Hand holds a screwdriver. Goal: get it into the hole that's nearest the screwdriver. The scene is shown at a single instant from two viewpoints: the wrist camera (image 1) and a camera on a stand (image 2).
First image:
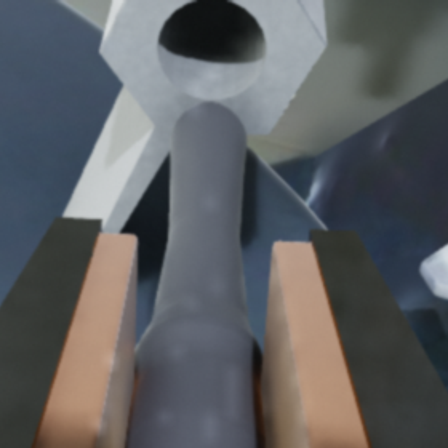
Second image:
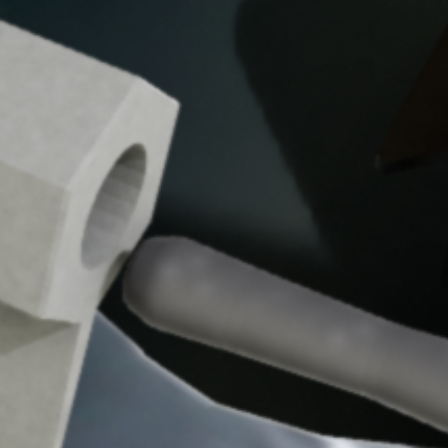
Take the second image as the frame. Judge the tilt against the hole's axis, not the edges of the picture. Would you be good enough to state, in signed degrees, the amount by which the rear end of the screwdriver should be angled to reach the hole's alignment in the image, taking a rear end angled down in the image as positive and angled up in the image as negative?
+3°
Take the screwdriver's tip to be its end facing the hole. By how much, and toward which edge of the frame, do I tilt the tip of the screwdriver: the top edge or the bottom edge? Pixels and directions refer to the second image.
3° toward the top edge
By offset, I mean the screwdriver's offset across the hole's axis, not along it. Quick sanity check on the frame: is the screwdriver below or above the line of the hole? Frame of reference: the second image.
Below
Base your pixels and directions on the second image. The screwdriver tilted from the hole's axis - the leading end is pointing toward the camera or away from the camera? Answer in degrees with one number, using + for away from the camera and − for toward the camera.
3
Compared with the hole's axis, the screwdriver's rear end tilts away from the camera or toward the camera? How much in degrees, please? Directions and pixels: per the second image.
Toward, 3°
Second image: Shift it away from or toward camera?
Toward
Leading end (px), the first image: (209, 123)
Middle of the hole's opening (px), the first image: (211, 51)
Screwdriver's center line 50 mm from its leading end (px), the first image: (197, 386)
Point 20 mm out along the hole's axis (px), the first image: (203, 140)
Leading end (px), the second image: (130, 268)
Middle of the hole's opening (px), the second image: (114, 207)
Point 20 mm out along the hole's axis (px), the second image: (306, 289)
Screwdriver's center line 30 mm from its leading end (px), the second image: (416, 373)
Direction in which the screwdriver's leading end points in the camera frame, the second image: [-0.89, -0.32, 0.32]
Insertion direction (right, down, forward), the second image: [-0.88, -0.38, 0.27]
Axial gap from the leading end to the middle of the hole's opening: 2 mm
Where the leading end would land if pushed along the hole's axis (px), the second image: (115, 261)
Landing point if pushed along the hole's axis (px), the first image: (210, 116)
